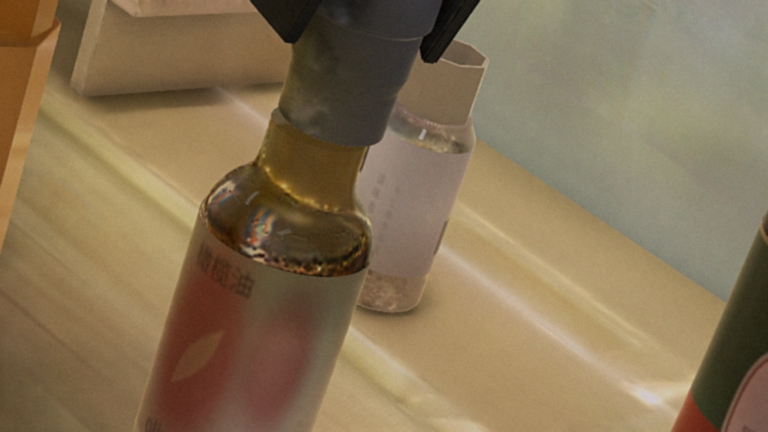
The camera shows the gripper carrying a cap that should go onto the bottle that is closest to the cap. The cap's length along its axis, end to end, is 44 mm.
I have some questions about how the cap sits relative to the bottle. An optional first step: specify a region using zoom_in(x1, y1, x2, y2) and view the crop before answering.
zoom_in(210, 0, 450, 240)
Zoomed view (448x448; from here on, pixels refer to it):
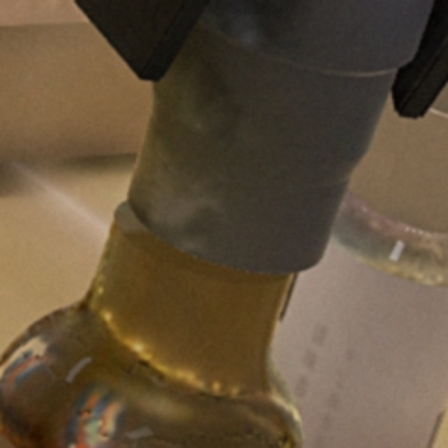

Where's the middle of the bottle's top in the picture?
[205, 239]

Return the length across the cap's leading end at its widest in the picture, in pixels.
205 px

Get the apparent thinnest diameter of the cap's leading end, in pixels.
81 px

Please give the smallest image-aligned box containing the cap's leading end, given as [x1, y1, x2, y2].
[126, 176, 324, 275]

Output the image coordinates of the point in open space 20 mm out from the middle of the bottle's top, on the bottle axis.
[249, 101]

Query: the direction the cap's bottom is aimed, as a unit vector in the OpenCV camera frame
[-0.29, 0.86, 0.43]

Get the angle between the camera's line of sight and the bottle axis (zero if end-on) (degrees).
68°

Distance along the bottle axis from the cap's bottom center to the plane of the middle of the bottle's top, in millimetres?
4 mm

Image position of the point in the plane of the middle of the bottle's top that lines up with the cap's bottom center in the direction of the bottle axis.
[217, 250]

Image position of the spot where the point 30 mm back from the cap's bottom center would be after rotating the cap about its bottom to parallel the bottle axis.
[292, 16]

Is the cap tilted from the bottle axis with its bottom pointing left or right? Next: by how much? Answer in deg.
0°

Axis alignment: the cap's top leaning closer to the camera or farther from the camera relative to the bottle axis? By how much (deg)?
Closer, 2°

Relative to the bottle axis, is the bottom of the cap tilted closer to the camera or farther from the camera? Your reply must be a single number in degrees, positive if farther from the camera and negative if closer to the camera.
2

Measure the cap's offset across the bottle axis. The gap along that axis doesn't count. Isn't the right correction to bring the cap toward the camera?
No

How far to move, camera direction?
2 mm away from the camera.

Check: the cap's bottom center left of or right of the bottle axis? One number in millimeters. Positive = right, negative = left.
2

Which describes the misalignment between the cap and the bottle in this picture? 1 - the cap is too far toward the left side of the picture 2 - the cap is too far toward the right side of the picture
2
